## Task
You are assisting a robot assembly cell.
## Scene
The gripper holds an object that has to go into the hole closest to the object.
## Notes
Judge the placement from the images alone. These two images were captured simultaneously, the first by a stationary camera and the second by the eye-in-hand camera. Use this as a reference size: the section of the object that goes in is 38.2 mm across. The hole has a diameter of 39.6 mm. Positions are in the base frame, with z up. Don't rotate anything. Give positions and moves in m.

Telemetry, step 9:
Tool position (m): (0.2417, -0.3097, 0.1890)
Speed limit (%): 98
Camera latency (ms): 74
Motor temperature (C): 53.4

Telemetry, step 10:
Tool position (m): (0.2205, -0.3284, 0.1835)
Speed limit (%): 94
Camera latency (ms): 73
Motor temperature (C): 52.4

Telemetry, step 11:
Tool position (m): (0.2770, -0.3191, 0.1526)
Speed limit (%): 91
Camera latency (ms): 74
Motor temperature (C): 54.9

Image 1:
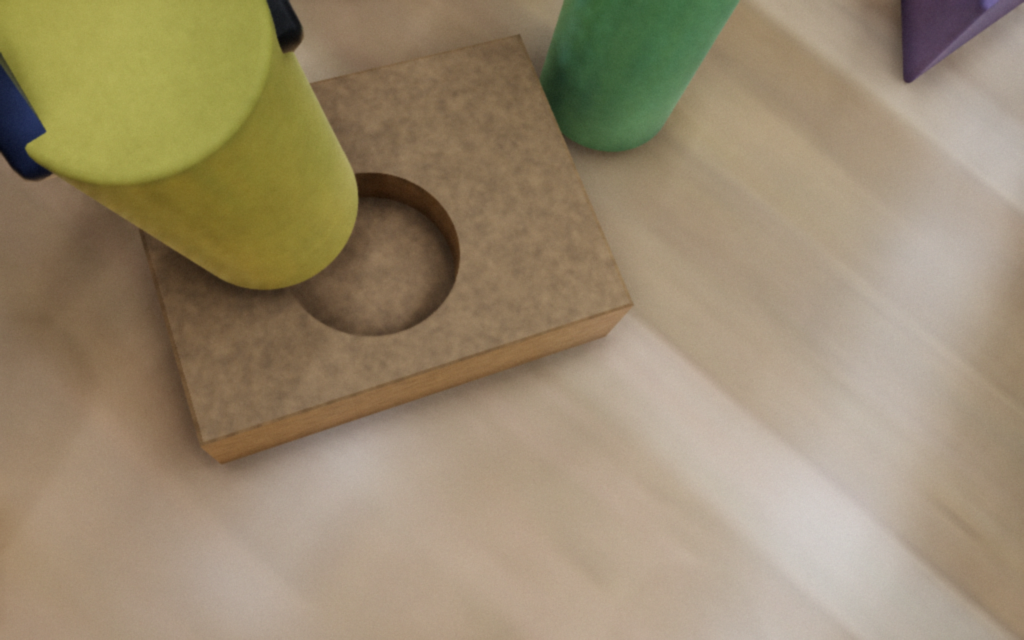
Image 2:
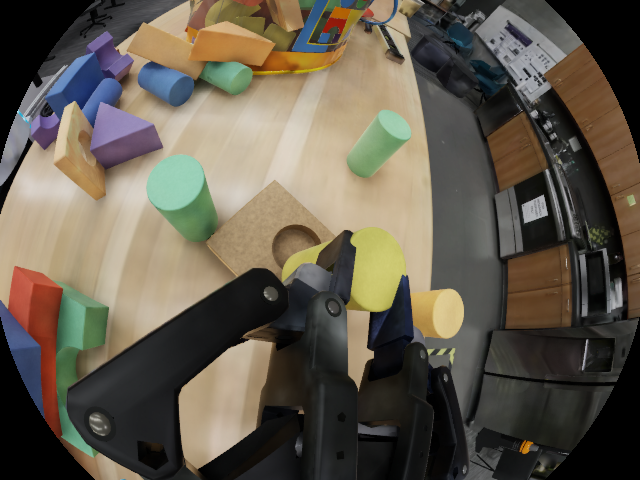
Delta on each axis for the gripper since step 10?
(0.0565, 0.0093, -0.0309)
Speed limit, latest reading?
91%
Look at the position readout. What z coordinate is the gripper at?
0.1526
